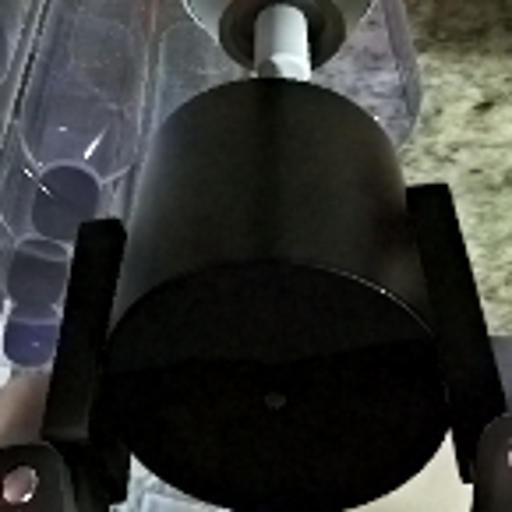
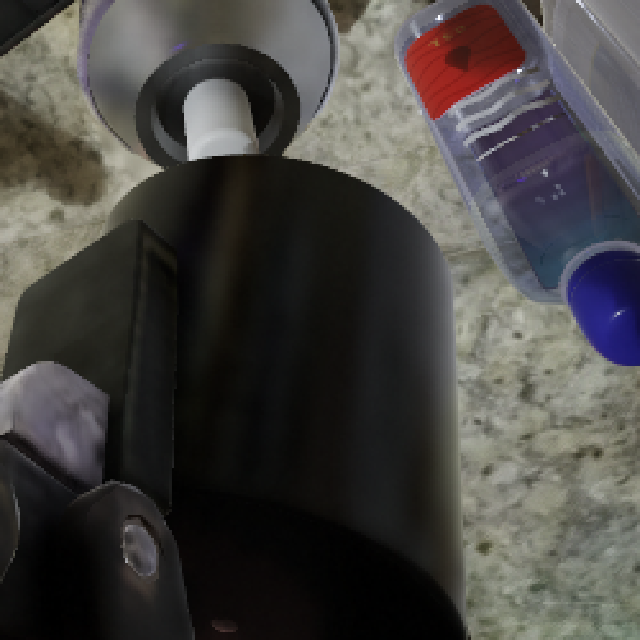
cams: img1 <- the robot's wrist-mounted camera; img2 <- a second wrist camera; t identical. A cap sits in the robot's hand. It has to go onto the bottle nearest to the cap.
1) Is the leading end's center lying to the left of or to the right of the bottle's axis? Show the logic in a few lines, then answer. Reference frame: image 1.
Leading end at (270, 190), bottle at (283, 76)
Gap along the axis ≈ 27.8 mm
Pushed straight on, it lands at (267, 84)
Its miss has a component of 16.3 px to the left
Scale that way ≈ 4.5 px/mm
Offset = 16.3 / 4.5 = 3.6 mm
=> Left

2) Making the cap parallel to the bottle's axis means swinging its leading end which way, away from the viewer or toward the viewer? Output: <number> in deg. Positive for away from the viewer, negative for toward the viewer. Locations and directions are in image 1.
-16

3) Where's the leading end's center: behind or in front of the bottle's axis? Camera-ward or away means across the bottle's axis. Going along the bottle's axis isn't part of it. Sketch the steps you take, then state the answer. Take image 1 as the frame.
Image 1: leading end at (270, 190), bottle at (283, 76)
Image 2: leading end at (270, 284), bottle at (224, 161)
Let g be the gap along the axis, d the offset away from image 1's camera, and s the offset to the right in image 1
s ≈ -3.6 mm
In image 1 it looks 22.0 mm out along the axis: 0.73 g + 0.68 d + 0.01 s = 22.0
In image 2 it looks 3.8 mm across the axis (right is positive): 0.91 d - 0.41 s = 3.8
Solving: g = 27.8 mm, d = 2.6 mm
=> Behind
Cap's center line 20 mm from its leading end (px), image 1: (271, 264)
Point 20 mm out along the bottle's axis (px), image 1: (287, 149)
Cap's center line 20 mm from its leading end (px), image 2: (253, 408)
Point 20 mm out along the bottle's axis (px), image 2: (236, 240)
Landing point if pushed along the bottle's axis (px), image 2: (248, 169)
